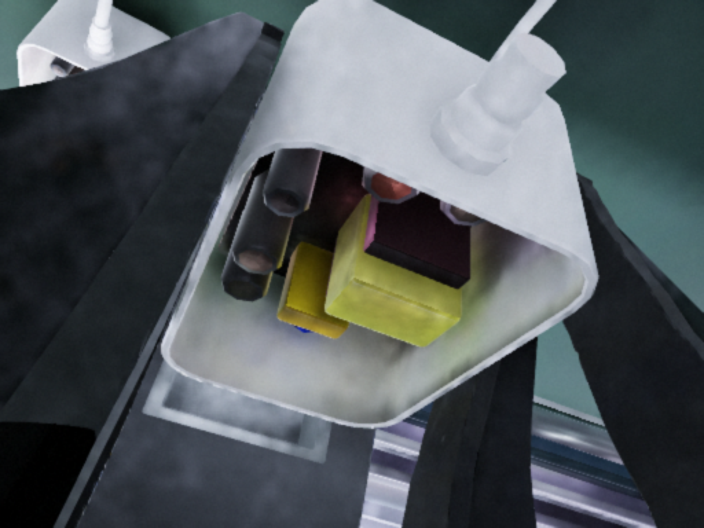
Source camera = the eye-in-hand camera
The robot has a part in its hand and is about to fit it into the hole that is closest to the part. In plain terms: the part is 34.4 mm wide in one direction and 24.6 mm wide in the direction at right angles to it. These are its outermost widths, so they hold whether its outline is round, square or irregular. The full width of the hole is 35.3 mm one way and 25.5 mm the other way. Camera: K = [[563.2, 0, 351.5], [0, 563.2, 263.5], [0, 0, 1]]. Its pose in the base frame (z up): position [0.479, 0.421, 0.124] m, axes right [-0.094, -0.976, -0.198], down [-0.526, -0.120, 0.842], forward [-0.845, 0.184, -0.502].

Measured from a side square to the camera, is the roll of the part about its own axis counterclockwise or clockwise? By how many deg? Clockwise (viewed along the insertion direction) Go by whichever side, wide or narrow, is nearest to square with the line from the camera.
Counterclockwise, 22°

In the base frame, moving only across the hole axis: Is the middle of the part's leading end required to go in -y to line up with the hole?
Yes

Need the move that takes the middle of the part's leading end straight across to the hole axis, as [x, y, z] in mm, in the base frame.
[-1.9, -3.5, -6.4]

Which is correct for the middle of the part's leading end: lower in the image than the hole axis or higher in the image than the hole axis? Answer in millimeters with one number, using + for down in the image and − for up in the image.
+5.4

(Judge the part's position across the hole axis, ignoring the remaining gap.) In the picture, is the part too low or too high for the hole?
It's too low in the picture.

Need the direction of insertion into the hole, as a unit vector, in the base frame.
[-0.88, 0.47, 0.00]

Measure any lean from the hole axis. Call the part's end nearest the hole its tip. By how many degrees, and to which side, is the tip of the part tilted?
3° to the left

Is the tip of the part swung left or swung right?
It's swung left.

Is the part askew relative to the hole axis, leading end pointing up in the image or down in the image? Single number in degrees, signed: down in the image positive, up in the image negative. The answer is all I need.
+7

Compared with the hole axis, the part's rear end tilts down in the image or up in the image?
Up

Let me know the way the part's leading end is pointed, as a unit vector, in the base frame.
[-0.86, 0.48, 0.14]
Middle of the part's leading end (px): (288, 331)
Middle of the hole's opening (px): (255, 374)
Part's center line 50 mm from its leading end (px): (475, 94)
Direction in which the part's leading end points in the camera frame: [-0.42, 0.51, 0.75]
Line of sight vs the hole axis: 19°
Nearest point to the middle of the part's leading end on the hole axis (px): (321, 304)
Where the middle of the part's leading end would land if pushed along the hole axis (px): (230, 396)
